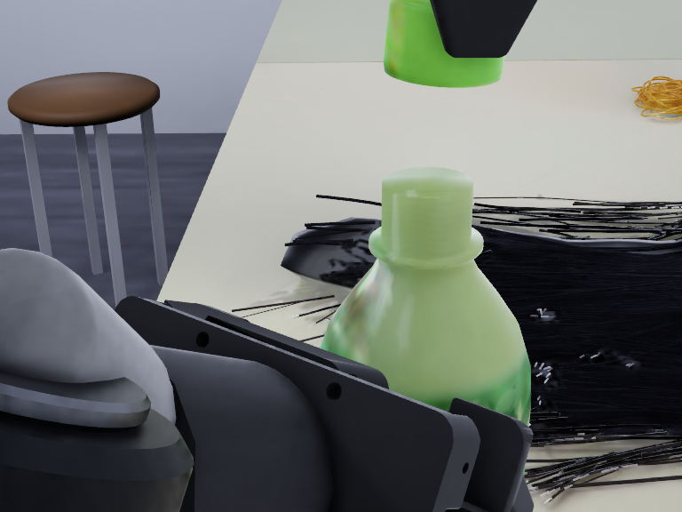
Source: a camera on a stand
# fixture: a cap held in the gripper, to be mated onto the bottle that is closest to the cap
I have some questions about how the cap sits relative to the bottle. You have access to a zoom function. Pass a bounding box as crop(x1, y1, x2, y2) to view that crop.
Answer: crop(280, 0, 540, 260)
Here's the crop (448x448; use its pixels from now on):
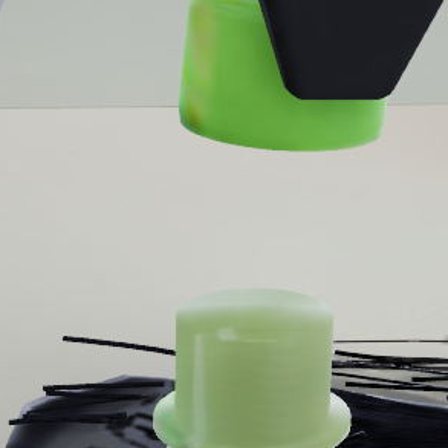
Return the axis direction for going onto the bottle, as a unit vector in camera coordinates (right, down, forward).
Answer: [0.02, 0.90, 0.43]
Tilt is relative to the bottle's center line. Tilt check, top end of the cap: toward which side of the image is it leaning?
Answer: Right
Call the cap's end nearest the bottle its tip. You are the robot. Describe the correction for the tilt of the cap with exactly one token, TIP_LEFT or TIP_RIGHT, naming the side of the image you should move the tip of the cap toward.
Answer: TIP_RIGHT
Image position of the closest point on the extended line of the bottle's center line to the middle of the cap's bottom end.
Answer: (258, 126)
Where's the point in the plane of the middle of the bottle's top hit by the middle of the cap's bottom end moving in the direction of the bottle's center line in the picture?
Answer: (275, 312)
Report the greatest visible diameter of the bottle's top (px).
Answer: 159 px
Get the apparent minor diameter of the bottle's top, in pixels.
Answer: 57 px
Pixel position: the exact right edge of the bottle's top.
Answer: (334, 315)
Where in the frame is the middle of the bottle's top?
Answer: (254, 314)
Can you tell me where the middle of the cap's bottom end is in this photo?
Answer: (280, 125)
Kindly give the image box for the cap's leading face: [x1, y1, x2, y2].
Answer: [178, 100, 382, 152]
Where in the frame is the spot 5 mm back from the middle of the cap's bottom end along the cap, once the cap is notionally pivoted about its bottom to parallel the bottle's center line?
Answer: (280, 91)
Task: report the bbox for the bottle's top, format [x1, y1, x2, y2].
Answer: [176, 287, 334, 344]
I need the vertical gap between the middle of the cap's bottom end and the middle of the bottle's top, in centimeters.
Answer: 2.93 cm
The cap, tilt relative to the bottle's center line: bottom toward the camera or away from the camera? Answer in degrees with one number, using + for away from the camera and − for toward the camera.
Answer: -2
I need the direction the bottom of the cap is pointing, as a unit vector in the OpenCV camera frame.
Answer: [-0.04, 0.91, 0.41]
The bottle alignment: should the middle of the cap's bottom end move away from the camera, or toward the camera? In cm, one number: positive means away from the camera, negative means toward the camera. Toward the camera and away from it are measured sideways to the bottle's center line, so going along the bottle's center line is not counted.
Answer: -0.09
